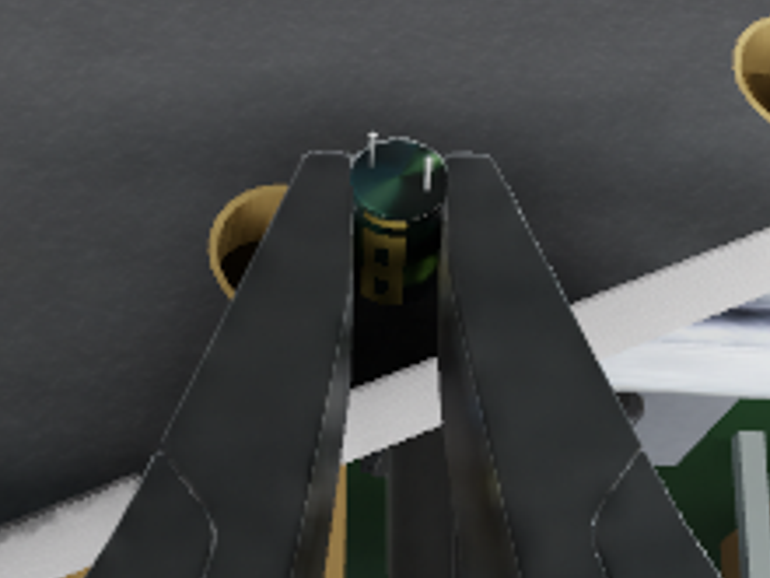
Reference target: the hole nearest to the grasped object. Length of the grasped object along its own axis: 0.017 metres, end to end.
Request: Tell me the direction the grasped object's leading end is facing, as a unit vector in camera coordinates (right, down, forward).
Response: [-0.10, 0.57, 0.82]
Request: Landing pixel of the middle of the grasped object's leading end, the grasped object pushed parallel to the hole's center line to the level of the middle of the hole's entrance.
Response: (386, 286)
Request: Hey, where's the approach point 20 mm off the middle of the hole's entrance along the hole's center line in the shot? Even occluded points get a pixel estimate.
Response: (309, 151)
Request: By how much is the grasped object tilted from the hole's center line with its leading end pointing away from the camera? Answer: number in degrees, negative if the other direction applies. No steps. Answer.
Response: -8.3
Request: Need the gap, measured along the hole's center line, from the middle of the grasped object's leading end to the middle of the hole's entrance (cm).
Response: 0.42 cm
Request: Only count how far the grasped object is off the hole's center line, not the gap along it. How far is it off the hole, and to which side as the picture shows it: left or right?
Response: 9.7 mm to the right
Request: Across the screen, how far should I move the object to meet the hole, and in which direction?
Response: 9.7 mm to the left
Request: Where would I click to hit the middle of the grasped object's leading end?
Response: (394, 268)
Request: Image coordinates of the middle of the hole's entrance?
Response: (282, 252)
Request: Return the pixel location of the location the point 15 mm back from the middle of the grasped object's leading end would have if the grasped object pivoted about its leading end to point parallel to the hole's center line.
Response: (424, 194)
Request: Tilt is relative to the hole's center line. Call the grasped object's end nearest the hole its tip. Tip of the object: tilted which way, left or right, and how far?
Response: 10.3° to the right
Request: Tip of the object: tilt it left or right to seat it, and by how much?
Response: Left by 10.3°
